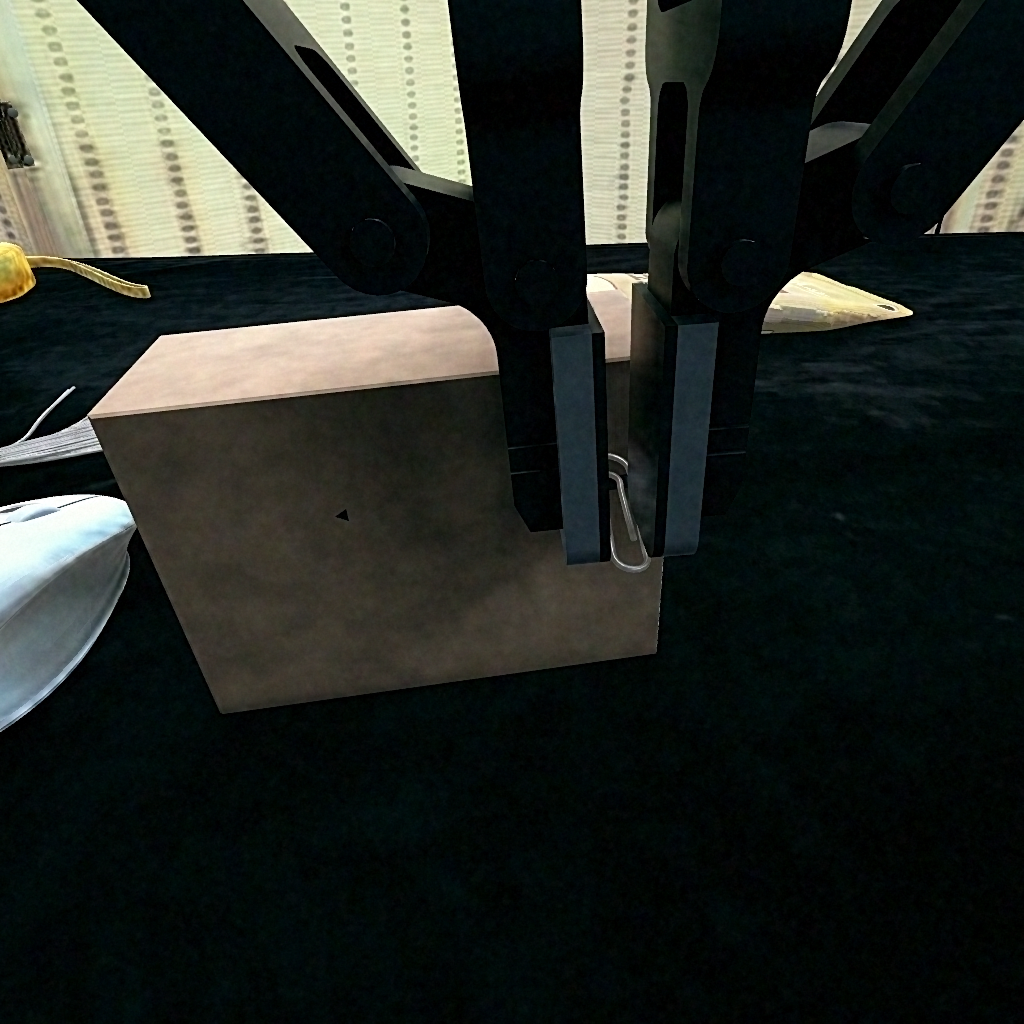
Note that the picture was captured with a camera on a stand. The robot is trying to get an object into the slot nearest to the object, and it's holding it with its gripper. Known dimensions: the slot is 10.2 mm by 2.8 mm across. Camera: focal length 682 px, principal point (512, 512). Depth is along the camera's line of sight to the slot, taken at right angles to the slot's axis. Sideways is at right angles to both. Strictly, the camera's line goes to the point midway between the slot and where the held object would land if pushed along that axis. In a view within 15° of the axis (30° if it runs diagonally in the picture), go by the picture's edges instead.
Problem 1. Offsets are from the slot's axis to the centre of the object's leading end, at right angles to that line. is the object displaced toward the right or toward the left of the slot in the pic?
toward the right
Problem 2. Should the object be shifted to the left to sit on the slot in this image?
Yes
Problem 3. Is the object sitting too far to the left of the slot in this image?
No
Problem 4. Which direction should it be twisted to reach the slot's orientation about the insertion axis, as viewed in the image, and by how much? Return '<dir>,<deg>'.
counterclockwise,9
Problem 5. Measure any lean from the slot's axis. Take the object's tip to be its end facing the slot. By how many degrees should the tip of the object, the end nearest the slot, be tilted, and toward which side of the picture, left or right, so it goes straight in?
10° to the left
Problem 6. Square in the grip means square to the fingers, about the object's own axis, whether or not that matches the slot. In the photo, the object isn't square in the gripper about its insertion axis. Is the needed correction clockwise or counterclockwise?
Counterclockwise
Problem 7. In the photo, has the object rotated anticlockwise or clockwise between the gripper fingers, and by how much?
It has rotated 11° clockwise between the fingers.
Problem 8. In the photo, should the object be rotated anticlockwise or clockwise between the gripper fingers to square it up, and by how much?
It should be rotated 11° anticlockwise between the fingers.
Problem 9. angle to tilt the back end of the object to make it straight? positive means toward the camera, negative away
+7°
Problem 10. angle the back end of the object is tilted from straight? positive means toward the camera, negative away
-7°
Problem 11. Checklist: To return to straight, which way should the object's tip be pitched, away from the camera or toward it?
The tip should be pitched 7° away from the camera.
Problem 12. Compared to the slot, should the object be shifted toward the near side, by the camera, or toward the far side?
Toward the far side, 6.6 mm.
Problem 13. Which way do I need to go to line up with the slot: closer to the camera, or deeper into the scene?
Deeper into the scene.
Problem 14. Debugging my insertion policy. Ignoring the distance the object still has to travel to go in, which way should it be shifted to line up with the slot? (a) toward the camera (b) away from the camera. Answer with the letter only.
b
